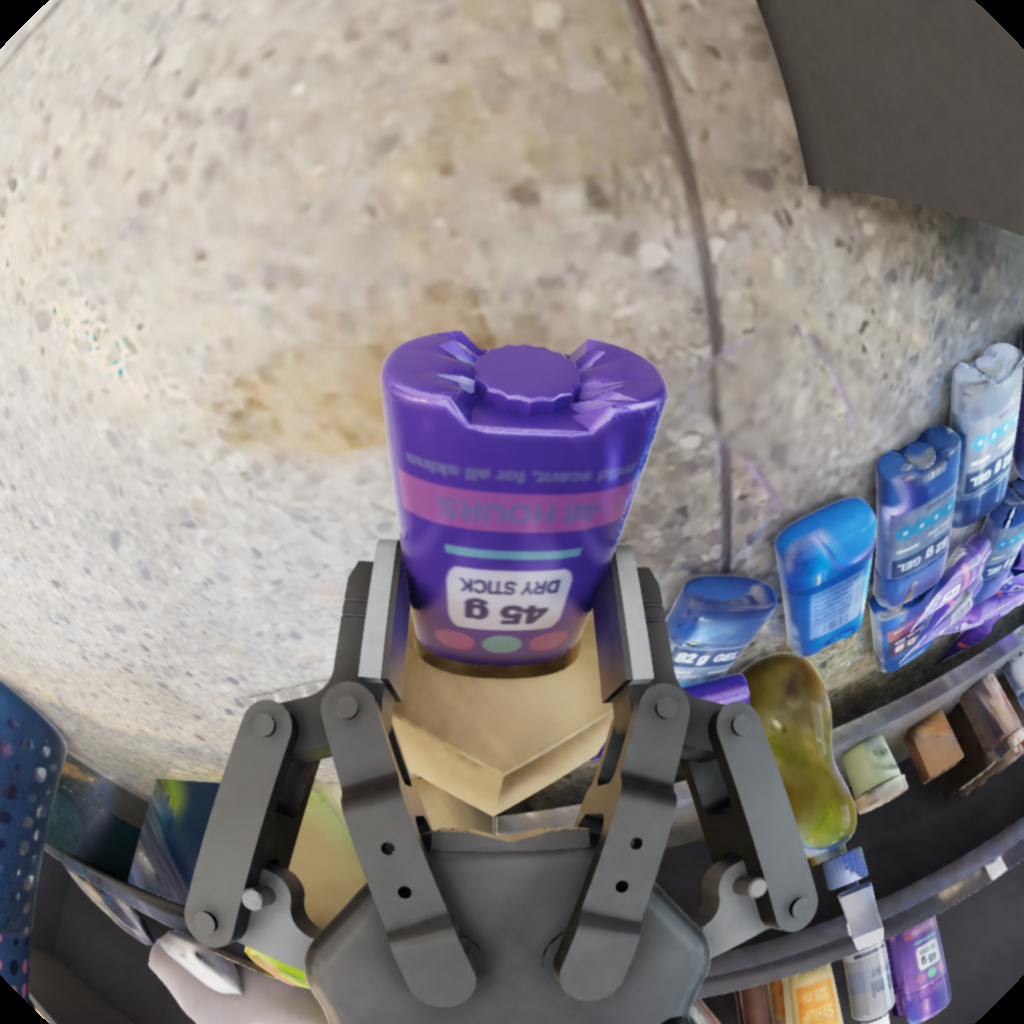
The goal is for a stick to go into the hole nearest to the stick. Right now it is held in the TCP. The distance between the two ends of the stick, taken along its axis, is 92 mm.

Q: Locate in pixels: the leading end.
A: [498, 625]
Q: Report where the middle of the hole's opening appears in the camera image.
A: [497, 639]
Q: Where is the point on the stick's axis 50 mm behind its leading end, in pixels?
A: [510, 522]
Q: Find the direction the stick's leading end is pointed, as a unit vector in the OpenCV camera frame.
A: [-0.08, 0.67, 0.74]
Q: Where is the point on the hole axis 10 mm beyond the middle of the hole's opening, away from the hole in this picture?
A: [500, 620]
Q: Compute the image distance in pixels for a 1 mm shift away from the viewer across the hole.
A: 2.5
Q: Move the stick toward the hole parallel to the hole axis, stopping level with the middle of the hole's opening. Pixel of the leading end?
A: [497, 633]
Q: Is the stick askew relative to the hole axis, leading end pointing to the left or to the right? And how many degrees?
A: 0 deg
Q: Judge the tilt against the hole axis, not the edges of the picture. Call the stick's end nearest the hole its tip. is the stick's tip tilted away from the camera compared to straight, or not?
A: yes
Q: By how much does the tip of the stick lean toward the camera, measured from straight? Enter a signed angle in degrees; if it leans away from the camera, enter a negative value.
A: -9°
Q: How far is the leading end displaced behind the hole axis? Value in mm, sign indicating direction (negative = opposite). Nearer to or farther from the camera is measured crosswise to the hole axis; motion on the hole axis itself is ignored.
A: +2.4
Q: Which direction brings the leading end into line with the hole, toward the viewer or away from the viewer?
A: toward
